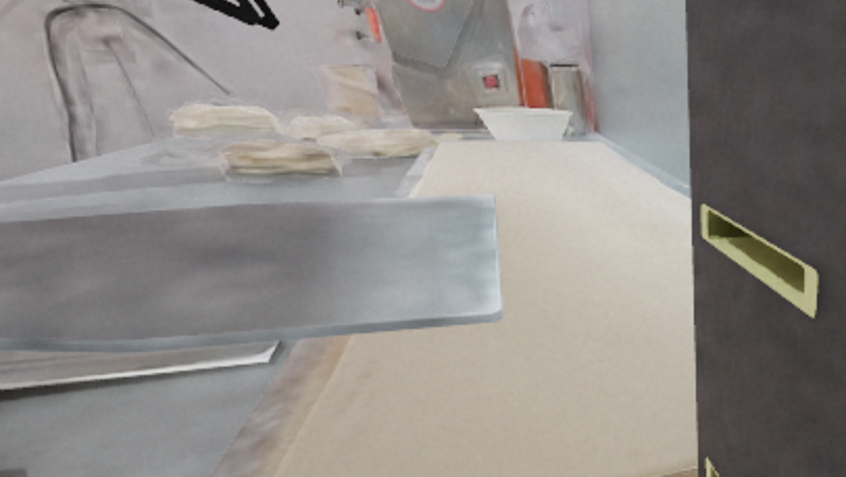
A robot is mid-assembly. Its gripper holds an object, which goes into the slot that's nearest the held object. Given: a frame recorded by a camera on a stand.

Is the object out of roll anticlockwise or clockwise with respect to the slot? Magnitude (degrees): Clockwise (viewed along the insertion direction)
Clockwise, 11 degrees
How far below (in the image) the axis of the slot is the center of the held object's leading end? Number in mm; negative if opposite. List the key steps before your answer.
Leading end at (501, 247), slot at (747, 250)
Gap along the axis ≈ 30.0 mm
Pushed straight in, it lands at (747, 230)
Its miss has a component of 19.6 px toward the top of the picture
Scale that way ≈ 7.52 px/mm
Offset = 19.6 / 7.52 = 2.6 mm
So: -2.6
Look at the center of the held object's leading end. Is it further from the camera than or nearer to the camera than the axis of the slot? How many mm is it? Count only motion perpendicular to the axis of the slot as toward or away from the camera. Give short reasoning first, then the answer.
Leading end at (501, 247), slot at (747, 250)
Gap along the axis ≈ 30.0 mm
Pushed straight in, it lands at (747, 230)
Its miss has a component of 1.1 px nearer to the camera
Scale that way ≈ 2.82 px/mm
Offset = 1.1 / 2.82 = 0.4 mm
So: Nearer, 0.4 mm
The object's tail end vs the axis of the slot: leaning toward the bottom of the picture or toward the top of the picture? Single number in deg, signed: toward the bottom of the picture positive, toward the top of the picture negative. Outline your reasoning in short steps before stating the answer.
Leading end at (501, 247)
30 mm back along its center line: (138, 269)
If it were straight, that would be at (134, 271)
The difference has a component of 2.0 px toward the top of the picture
At about 11.63 px/mm, that's 2.0 / 11.63 = 0.2 mm
Its tail end leans asin(0.2 / 30) = 0° that way
So: 0
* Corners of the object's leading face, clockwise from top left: (494, 193), (496, 202), (511, 319), (509, 309)
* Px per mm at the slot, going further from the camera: 2.8
